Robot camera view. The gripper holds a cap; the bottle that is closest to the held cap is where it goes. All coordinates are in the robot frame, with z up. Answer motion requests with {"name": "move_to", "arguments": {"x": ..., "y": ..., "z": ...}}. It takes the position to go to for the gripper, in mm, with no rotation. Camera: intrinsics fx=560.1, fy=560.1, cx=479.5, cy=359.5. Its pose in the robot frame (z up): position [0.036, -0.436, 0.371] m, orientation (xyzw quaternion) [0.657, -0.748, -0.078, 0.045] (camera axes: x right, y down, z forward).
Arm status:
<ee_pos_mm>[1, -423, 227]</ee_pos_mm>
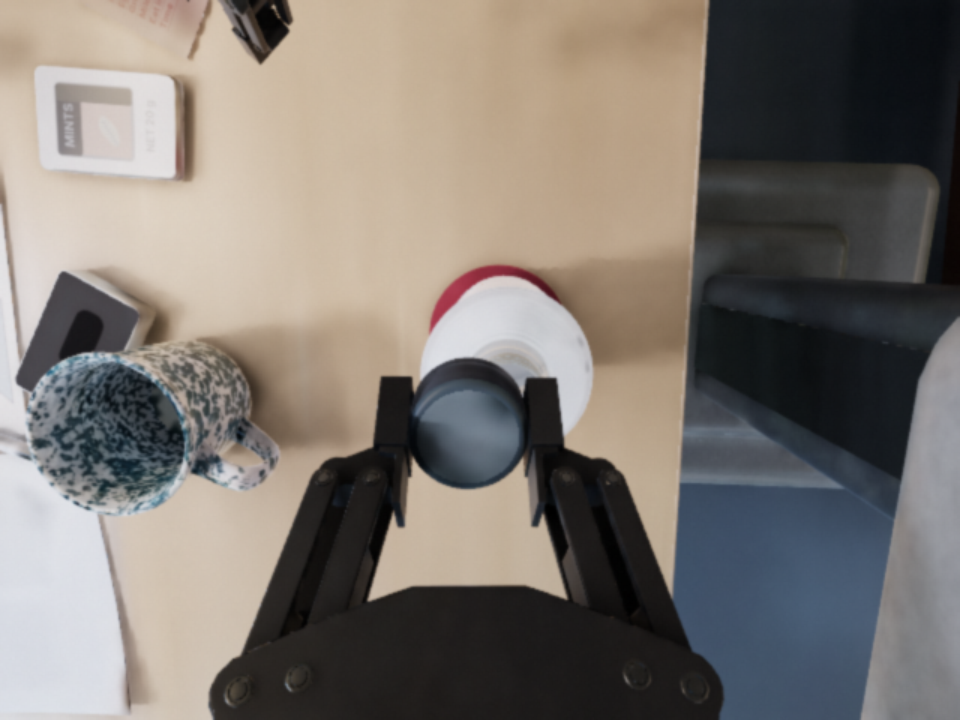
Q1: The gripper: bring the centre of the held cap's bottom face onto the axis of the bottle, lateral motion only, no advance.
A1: {"name": "move_to", "arguments": {"x": -3, "y": -434, "z": 227}}
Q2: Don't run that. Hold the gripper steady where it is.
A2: {"name": "move_to", "arguments": {"x": 1, "y": -423, "z": 227}}
